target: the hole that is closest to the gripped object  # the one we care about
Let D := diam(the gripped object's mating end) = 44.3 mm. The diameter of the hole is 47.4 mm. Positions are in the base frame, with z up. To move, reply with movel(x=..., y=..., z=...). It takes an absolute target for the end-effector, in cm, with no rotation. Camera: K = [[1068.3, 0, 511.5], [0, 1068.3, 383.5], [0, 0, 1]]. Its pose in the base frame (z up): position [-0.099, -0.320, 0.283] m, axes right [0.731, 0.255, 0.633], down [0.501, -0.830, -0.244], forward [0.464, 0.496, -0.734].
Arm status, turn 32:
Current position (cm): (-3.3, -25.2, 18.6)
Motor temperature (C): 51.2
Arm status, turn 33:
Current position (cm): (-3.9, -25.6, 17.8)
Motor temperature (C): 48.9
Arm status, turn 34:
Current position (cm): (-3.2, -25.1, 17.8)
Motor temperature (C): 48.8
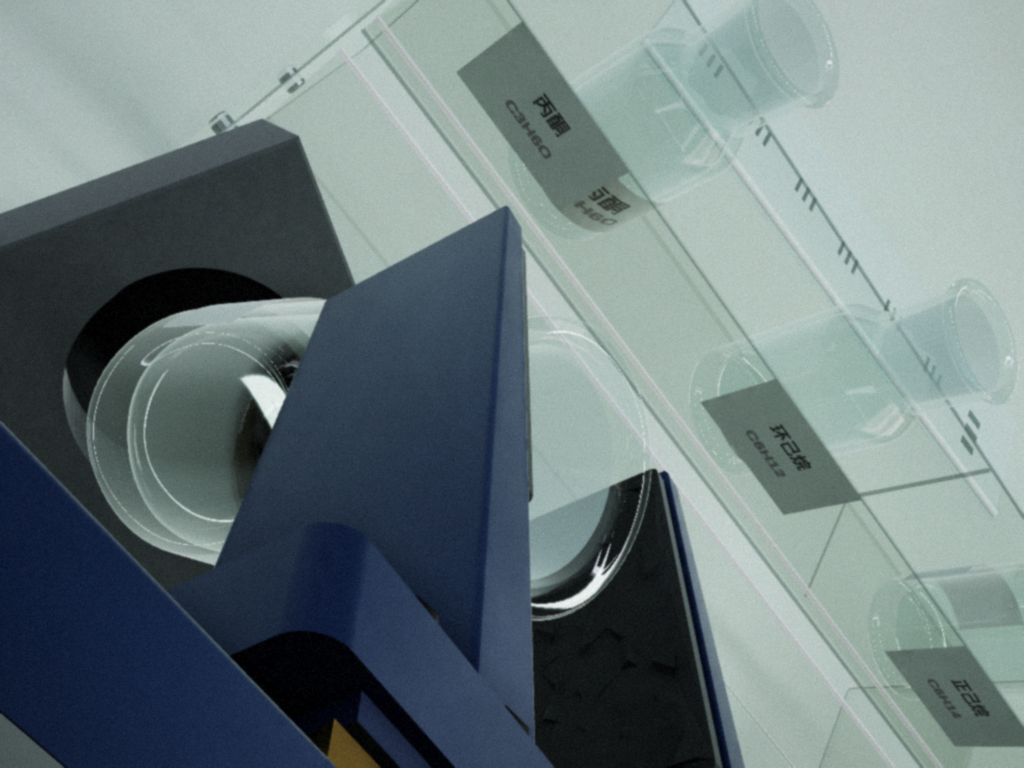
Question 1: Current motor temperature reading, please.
48.8 C

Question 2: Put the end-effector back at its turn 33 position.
movel(x=-3.9, y=-25.6, z=17.8)

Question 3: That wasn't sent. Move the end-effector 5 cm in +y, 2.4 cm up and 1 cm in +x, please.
movel(x=-2.2, y=-20.1, z=20.2)

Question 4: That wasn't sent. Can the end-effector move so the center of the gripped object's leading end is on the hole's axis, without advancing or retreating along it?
movel(x=-3.4, y=-24.9, z=18.0)
